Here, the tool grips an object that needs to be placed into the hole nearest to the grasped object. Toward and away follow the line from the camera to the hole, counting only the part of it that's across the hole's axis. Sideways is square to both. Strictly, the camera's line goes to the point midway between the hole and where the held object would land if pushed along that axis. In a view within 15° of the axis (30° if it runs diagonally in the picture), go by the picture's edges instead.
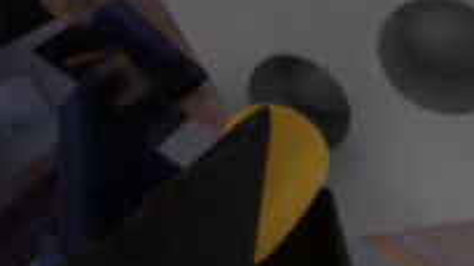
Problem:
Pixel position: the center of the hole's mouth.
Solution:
(297, 105)

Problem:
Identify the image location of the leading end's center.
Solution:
(276, 148)

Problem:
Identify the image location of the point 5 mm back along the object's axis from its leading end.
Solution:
(271, 160)

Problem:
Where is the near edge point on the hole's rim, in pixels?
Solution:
(323, 68)

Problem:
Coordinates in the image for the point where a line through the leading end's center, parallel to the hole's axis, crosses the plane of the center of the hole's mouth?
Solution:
(287, 133)

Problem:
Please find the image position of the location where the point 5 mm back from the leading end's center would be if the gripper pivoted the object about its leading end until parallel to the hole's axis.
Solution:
(268, 160)

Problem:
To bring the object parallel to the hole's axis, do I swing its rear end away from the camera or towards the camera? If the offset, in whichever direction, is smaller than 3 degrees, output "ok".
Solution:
Away

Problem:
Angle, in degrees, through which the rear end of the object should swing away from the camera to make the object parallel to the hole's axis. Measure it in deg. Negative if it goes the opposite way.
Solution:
6

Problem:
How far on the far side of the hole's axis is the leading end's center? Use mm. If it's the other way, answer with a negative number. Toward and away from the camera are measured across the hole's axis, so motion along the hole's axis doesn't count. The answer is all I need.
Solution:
12

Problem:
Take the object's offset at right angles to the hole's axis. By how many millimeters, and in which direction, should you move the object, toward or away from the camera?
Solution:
12 mm toward the camera

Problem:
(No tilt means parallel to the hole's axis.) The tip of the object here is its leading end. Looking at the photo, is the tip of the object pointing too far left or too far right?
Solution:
It's pointing too far left.

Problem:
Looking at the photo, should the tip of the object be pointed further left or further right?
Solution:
It should be pointed further right.

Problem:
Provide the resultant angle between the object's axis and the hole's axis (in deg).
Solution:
10
